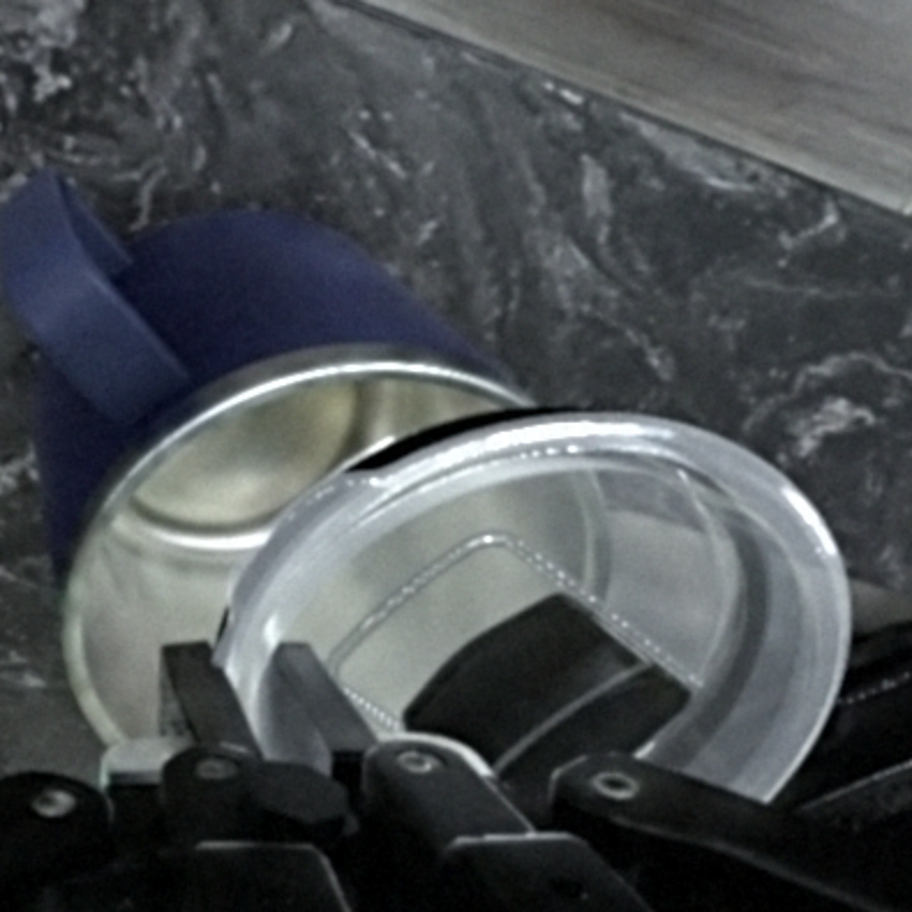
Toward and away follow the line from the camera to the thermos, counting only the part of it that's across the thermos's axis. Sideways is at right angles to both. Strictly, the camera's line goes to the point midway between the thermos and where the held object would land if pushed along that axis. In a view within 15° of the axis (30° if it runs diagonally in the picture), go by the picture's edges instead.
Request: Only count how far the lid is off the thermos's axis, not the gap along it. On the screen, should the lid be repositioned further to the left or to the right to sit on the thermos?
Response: It should be repositioned further to the left.
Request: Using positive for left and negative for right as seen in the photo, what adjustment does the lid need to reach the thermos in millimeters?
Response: +16.0 mm
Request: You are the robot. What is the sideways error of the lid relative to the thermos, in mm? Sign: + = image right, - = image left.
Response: +16.0 mm
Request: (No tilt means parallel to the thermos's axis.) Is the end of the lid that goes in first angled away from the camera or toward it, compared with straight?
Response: away
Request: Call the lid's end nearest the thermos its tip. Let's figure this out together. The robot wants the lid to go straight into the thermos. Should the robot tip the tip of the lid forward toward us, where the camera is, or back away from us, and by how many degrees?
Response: Forward toward us, 2 degrees.
